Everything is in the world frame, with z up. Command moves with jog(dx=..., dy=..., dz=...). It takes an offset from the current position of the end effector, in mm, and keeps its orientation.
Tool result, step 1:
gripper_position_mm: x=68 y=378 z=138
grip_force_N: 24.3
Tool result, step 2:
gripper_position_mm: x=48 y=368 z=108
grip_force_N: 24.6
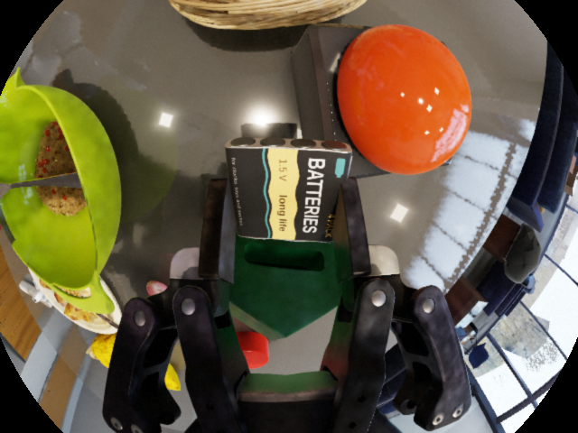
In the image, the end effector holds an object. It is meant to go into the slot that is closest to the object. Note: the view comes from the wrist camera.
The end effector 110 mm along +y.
jog(dx=0, dy=110, dz=0)
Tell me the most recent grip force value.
24.6 N
